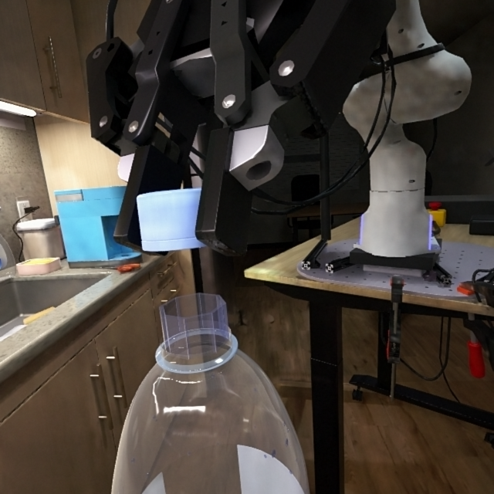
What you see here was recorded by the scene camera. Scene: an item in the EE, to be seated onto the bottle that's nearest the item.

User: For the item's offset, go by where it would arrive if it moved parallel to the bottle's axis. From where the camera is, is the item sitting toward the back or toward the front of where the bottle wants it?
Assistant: back
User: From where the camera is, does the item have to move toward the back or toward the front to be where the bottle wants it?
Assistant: front
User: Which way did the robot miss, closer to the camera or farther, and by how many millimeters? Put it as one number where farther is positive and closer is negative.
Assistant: +1.6 mm
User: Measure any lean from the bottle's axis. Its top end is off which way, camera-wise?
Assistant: Away from the camera.
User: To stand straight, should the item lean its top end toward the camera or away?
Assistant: toward
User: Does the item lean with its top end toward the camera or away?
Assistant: away
